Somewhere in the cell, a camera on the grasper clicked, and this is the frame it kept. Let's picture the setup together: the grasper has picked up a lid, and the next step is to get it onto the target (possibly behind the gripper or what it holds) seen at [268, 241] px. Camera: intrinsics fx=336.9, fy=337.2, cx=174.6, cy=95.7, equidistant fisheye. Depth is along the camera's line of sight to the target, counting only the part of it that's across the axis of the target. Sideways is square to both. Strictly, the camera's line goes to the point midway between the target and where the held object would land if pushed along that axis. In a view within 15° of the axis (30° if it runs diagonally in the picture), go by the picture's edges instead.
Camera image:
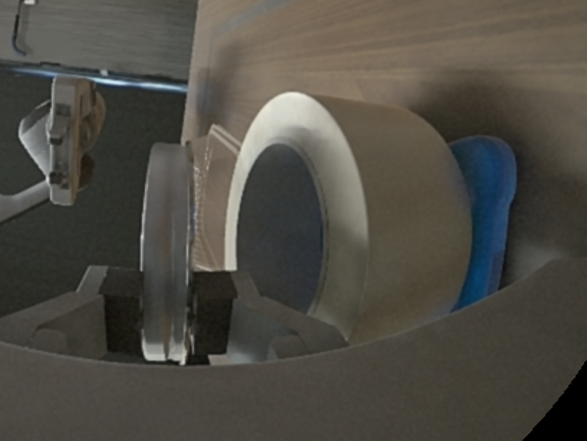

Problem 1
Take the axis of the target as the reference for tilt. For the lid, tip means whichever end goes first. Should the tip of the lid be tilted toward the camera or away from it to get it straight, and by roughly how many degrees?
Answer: Away from the camera, 8°
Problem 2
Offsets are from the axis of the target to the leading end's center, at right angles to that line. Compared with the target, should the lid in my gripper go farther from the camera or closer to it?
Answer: It should go closer to the camera.
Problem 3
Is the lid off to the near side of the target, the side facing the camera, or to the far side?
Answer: far
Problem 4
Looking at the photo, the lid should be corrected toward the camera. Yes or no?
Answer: Yes
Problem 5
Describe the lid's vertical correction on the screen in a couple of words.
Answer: Move it up
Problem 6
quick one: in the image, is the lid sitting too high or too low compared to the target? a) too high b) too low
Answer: b
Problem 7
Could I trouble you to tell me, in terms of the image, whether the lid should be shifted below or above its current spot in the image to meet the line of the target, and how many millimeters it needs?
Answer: Above, 4.7 mm
